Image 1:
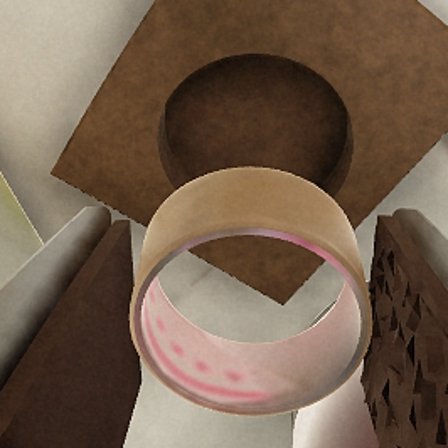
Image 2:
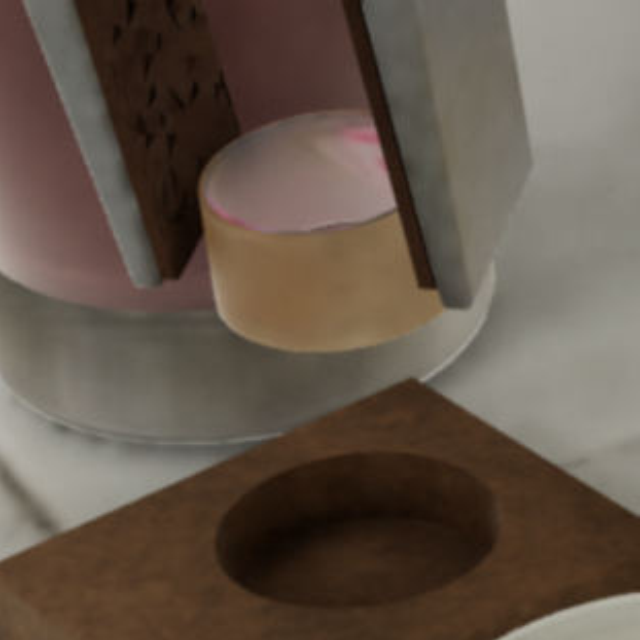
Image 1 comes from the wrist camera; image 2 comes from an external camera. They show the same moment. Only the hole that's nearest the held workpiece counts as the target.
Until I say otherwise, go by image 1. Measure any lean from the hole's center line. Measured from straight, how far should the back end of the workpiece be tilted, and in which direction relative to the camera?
4°, away from the camera
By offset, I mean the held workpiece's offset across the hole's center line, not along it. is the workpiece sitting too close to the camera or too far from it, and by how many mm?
too far from the camera, 4.3 mm
